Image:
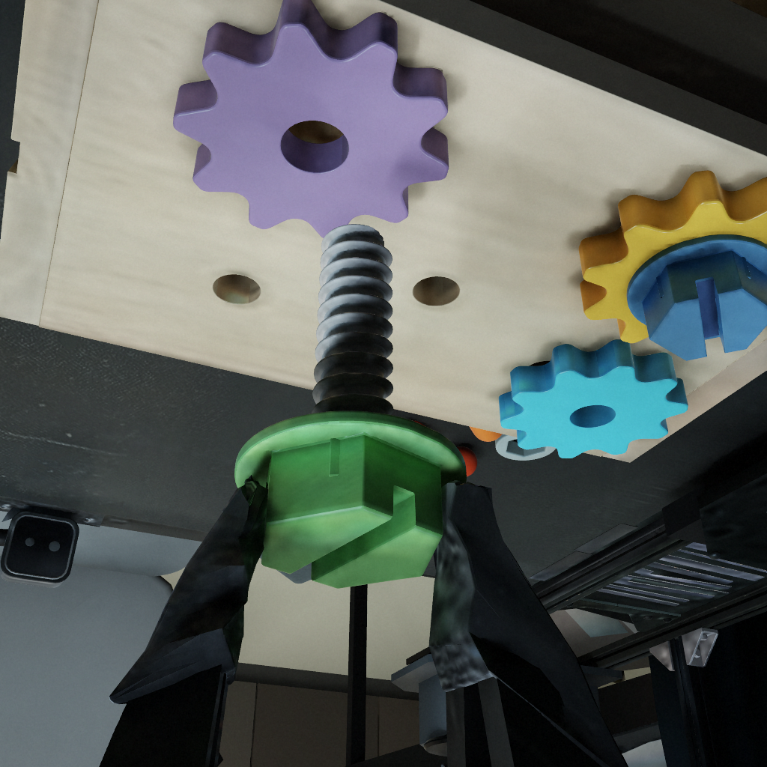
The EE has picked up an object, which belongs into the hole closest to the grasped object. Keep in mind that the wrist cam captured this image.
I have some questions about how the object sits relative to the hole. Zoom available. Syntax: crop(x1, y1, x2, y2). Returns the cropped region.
crop(130, 60, 560, 490)
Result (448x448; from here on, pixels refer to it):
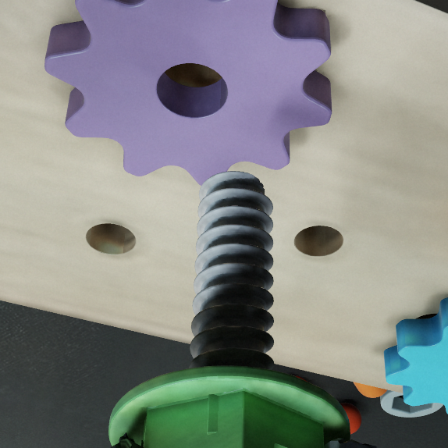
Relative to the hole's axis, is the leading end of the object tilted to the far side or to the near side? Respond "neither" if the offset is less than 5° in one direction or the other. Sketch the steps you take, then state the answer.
If it were straight, the object would be seen about 48° from end-on
It's seen about 46° from end-on
Its tail end leans 48 - 46 = 2° to the near side, so its leading end points to the far side
=> neither
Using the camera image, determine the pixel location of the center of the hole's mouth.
(192, 91)
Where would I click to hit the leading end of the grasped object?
(232, 191)
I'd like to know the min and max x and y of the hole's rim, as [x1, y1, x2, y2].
[156, 63, 227, 118]
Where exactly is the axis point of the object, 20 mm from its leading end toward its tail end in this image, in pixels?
(229, 282)
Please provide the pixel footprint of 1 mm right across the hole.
5.4
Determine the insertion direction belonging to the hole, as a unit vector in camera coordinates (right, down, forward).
[0.00, -0.84, 0.54]
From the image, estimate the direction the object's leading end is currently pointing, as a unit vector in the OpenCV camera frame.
[0.00, -0.82, 0.58]
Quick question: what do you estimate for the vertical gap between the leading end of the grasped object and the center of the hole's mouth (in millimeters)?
24.3 mm
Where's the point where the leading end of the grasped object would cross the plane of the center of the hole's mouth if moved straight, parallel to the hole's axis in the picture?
(235, 93)
